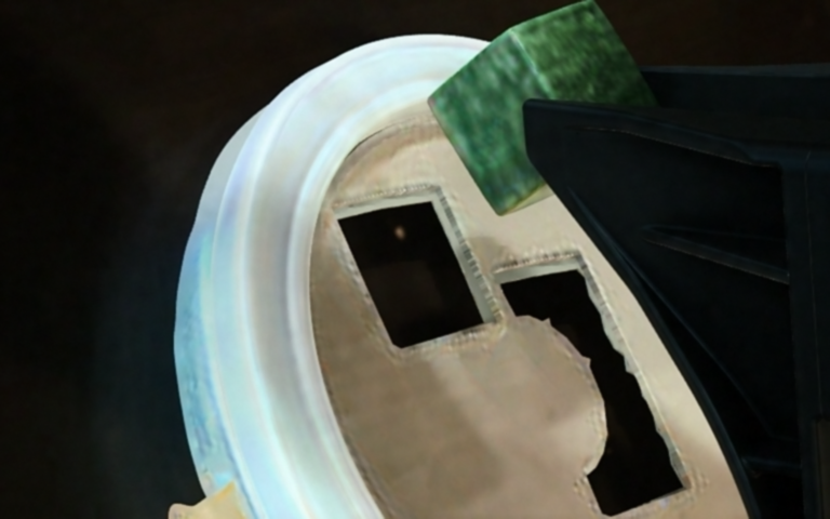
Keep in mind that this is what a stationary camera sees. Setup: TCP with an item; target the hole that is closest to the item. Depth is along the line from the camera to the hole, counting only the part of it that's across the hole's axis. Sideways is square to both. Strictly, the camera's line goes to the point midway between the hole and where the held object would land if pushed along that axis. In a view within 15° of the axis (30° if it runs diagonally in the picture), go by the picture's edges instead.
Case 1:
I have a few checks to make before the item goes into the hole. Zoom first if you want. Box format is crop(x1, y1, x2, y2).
crop(150, 0, 650, 500)
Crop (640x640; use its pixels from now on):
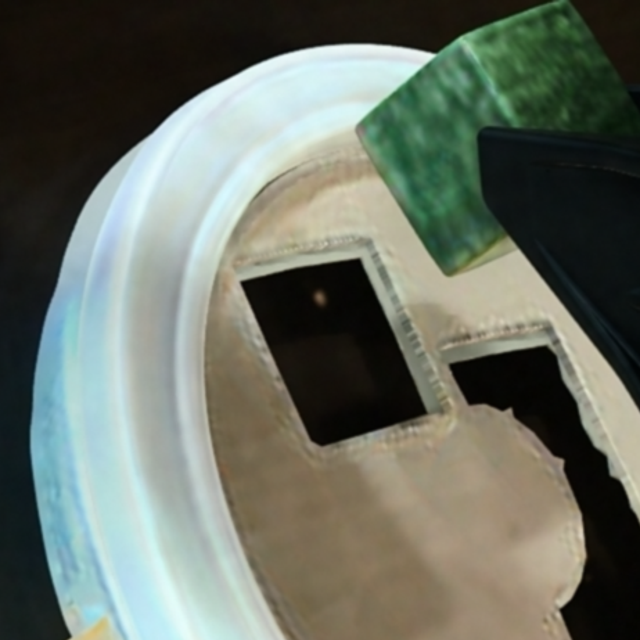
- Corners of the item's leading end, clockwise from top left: (346, 128), (458, 86), (552, 235), (443, 284)
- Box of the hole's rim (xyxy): [227, 233, 452, 449]

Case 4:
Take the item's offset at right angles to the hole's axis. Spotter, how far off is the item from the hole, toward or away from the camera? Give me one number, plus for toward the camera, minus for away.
+5 mm

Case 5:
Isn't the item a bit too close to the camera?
Yes
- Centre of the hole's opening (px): (342, 338)

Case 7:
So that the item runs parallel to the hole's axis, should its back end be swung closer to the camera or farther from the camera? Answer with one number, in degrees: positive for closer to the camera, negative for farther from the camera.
-2

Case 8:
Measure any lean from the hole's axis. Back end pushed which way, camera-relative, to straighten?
Away from the camera.
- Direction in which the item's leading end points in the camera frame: [-0.59, 0.46, 0.67]

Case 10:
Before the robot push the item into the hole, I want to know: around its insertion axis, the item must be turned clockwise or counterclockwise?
Clockwise

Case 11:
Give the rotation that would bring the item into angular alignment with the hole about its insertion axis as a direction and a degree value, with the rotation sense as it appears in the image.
clockwise 6 deg
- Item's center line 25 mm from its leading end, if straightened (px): (556, 111)
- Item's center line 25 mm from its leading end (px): (548, 105)

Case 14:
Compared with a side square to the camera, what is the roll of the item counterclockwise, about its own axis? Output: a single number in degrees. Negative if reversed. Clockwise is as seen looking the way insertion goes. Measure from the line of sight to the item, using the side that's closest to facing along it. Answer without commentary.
-10
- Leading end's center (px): (450, 183)

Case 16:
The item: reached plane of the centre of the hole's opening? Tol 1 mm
No
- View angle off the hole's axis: 50°
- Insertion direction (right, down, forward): [-0.64, 0.42, 0.64]

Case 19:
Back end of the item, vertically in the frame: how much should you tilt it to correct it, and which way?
3°, down
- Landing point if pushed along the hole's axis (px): (290, 292)

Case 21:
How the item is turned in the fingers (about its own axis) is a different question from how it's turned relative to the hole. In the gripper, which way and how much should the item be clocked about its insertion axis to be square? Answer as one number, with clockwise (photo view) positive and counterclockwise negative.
2°

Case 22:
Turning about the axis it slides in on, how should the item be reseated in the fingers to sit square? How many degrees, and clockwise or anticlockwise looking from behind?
2 degrees clockwise
